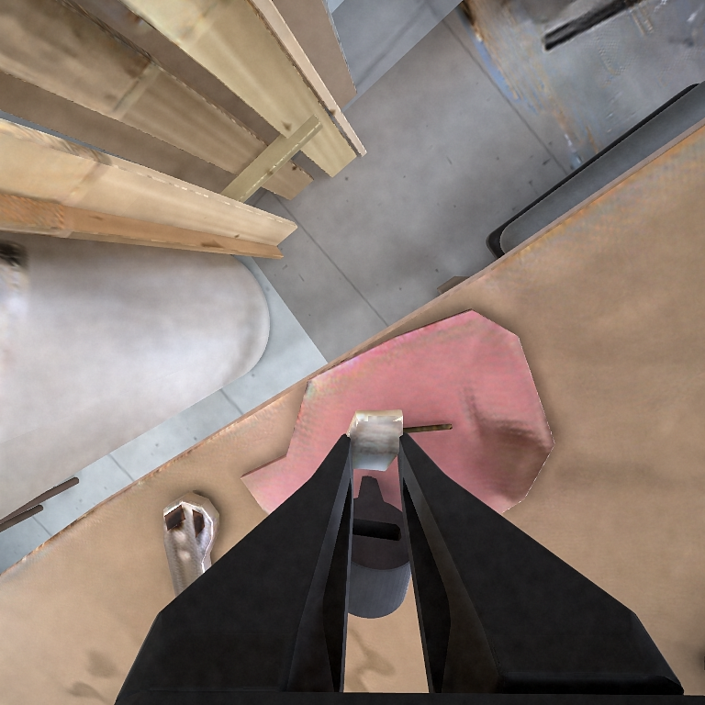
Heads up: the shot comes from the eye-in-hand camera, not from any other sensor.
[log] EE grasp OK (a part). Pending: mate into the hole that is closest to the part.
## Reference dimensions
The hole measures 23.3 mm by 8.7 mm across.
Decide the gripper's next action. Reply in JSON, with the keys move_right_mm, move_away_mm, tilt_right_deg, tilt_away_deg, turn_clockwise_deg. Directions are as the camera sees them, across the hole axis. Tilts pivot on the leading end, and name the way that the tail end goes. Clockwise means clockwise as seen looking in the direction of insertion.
{"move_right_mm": 6.5, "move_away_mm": 8.5, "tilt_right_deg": -2, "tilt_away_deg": 18, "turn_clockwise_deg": 4}

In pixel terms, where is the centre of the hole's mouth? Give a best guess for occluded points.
[372, 528]

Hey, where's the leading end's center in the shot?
[368, 465]

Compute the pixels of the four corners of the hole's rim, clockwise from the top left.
[344, 516], [399, 524], [402, 541], [344, 533]

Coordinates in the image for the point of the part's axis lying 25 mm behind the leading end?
[380, 415]

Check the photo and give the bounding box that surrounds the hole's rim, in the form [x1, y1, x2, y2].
[344, 516, 402, 541]

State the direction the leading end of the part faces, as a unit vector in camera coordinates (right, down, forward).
[-0.13, 0.83, 0.55]

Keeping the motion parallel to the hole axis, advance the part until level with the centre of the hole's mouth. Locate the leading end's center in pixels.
[353, 540]

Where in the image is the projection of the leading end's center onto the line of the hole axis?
[387, 457]

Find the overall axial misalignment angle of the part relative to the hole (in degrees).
18 deg

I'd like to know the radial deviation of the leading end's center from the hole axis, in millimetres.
10.7 mm
